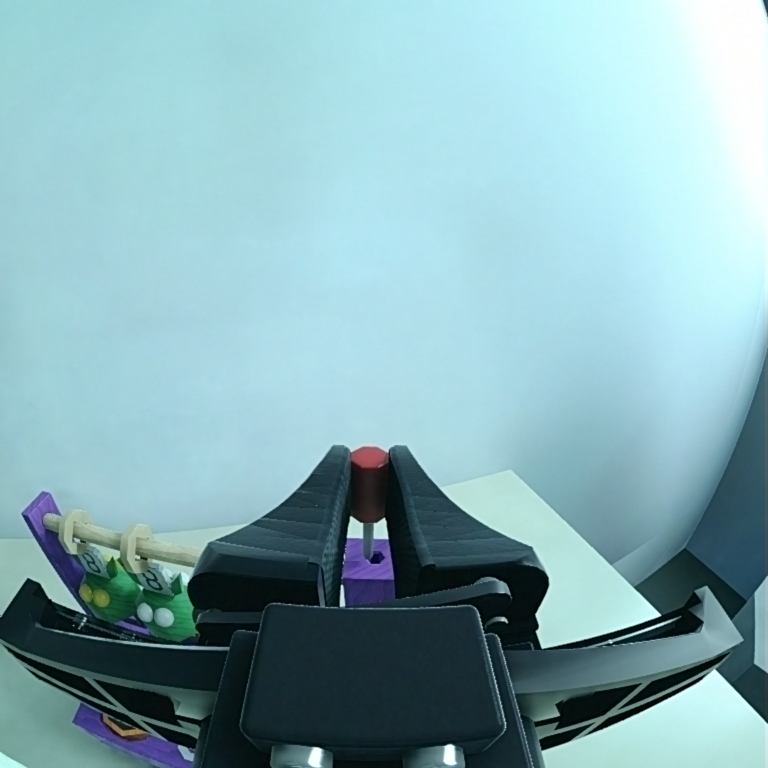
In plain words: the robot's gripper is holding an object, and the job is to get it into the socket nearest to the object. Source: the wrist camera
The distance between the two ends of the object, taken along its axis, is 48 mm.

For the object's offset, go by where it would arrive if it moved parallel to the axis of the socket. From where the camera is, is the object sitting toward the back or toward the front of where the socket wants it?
front
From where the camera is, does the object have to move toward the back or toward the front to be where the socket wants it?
back
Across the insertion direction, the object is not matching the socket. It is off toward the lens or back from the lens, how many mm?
Toward the lens, 2.8 mm.
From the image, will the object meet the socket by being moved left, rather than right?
No
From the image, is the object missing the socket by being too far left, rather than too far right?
Yes
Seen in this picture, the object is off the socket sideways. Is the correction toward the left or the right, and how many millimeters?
Toward the right, 2.7 mm
